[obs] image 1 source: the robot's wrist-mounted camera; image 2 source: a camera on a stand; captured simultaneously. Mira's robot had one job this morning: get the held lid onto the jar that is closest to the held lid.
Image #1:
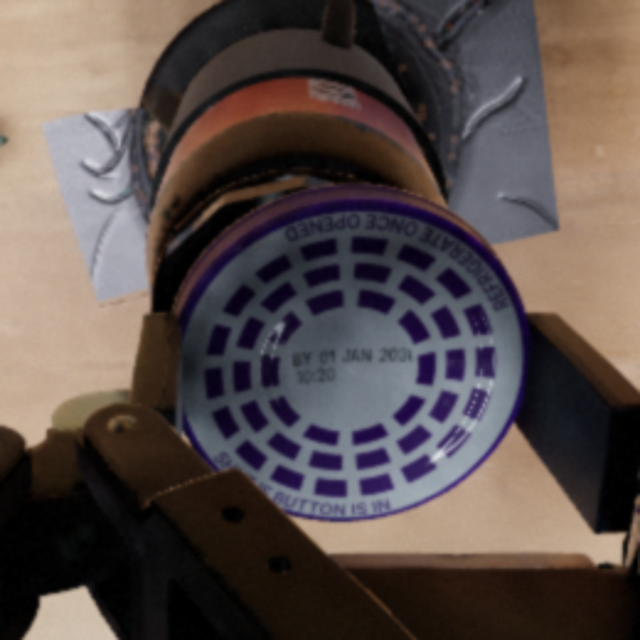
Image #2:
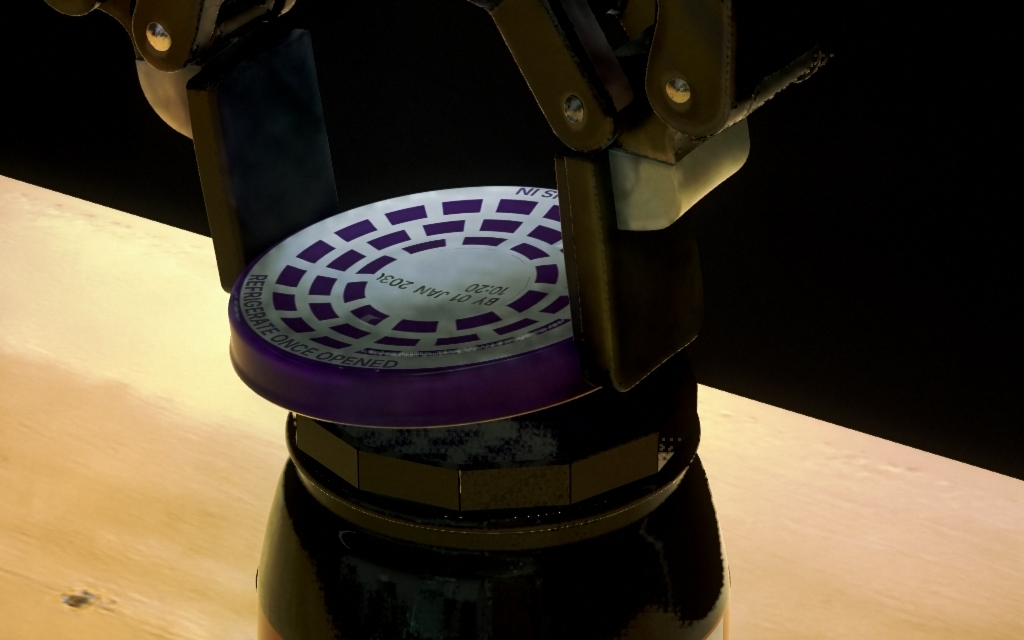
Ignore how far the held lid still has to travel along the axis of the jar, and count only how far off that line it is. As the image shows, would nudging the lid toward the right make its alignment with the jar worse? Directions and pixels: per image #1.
Yes
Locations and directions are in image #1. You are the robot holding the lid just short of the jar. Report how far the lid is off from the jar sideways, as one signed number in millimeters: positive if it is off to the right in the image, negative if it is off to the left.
+7.7 mm
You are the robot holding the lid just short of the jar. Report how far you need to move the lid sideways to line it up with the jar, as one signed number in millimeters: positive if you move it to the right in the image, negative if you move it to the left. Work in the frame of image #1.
-7.7 mm
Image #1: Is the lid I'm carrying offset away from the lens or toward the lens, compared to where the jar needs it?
It's offset away from the lens.
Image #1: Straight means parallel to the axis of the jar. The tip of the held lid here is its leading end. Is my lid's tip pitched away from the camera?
Yes.
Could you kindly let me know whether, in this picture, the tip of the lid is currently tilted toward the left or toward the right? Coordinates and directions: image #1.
The tip is tilted toward the left.
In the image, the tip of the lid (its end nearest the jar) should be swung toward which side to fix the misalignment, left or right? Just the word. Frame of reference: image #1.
right
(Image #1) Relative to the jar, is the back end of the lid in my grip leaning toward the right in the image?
Yes
